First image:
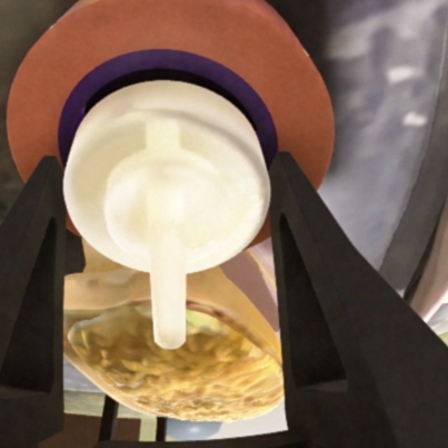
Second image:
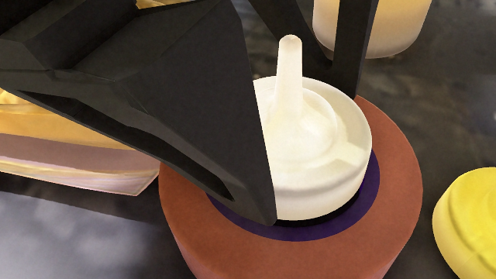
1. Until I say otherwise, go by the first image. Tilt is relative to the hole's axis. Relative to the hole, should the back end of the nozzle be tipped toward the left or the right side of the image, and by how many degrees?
Toward the left side, 4 degrees
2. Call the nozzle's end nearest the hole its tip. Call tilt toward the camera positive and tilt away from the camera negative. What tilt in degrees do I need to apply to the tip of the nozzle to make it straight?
+2°
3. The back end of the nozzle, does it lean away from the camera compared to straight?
No
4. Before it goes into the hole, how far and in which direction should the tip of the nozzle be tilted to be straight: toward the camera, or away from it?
2° toward the camera
